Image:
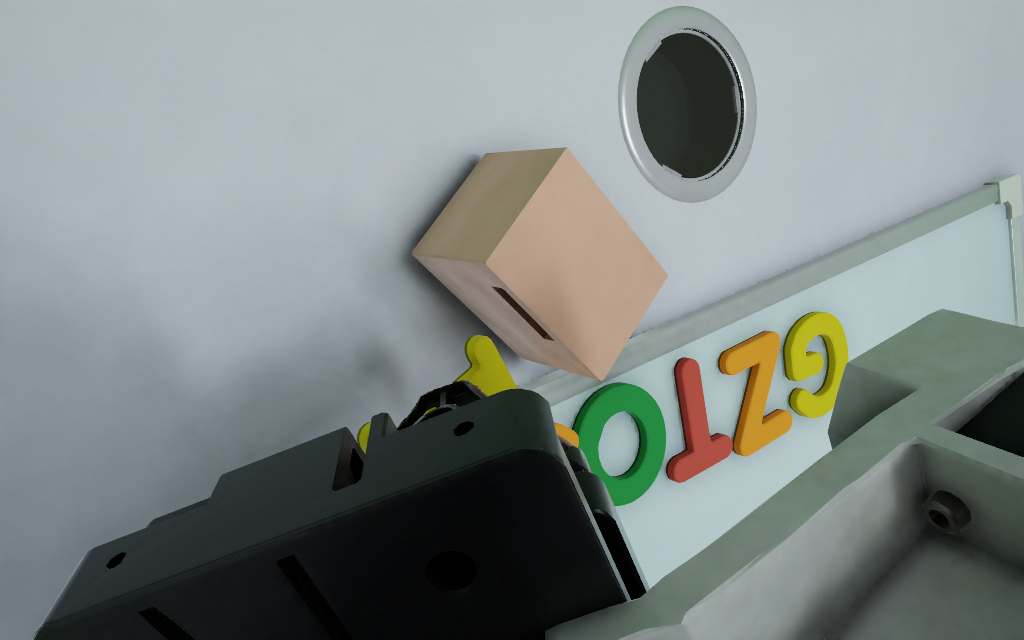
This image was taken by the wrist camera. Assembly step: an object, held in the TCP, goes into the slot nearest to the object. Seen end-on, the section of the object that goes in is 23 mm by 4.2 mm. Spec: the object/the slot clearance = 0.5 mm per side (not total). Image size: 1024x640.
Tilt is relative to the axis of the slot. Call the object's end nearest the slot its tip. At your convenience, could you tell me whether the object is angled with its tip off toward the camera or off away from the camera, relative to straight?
Away
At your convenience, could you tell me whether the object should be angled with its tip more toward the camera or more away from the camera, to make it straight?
Toward
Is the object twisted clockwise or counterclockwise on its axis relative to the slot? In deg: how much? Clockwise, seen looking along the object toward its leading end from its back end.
Counterclockwise, 1 degree
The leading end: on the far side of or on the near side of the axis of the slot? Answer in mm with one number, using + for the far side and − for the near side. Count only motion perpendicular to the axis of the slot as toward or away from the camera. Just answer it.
+0.4
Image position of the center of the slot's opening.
[524, 314]
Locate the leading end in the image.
[502, 365]
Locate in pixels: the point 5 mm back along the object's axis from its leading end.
[490, 376]
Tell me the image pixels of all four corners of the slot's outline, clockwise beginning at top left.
[491, 286], [502, 288], [555, 341], [543, 338]
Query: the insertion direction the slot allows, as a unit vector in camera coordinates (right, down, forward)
[0.54, -0.80, 0.27]
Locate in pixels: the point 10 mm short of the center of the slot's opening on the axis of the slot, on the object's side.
[504, 344]
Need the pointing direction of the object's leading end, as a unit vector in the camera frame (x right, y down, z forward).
[0.63, -0.56, 0.54]
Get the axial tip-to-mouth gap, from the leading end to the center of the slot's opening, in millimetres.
14.9 mm
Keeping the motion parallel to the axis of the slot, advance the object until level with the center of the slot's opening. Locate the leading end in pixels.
[532, 320]
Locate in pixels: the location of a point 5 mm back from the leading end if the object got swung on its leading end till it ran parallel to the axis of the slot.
[492, 381]
